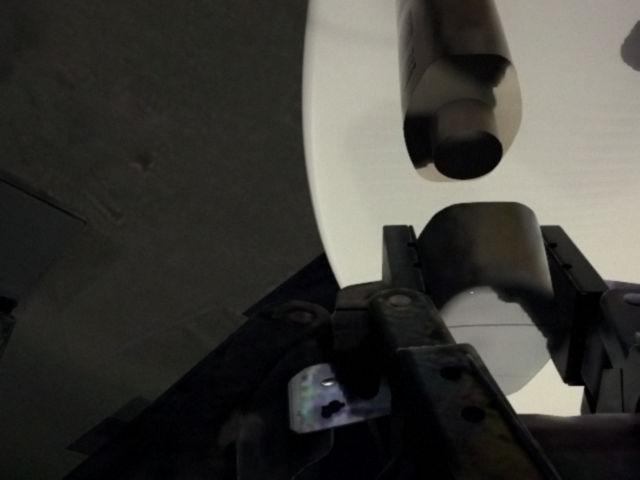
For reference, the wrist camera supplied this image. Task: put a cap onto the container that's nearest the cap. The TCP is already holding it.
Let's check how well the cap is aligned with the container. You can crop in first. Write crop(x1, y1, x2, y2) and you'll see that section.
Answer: crop(300, 50, 630, 380)
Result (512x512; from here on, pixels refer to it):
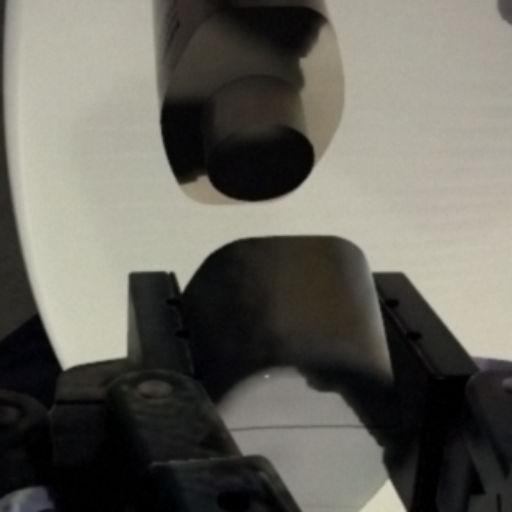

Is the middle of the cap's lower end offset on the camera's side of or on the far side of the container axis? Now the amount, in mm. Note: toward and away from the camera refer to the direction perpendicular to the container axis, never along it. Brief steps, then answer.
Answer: Leading end at [269, 337], container at [261, 164]
Gap along the axis ≈ 33.2 mm
Pushed straight on, it lands at [244, 184]
Its miss has a component of 16.9 px away from the camera
Scale that way ≈ 4.15 px/mm
Offset = 16.9 / 4.15 = 4.1 mm
Answer: 4.1 mm to the far side

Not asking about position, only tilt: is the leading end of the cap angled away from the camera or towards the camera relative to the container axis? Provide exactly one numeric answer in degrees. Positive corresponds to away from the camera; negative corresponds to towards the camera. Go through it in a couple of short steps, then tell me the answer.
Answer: If it were straight, the cap would be seen about 54° from end-on
It's seen about 53° from end-on
Its rear end leans 54 - 53 = 1° towards the camera, so its leading end points away from the camera
Answer: +1

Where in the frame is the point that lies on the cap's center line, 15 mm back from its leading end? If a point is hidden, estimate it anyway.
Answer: [283, 419]

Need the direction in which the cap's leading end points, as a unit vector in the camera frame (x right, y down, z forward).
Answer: [0.01, -0.76, 0.65]

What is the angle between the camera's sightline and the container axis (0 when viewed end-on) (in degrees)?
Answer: 44
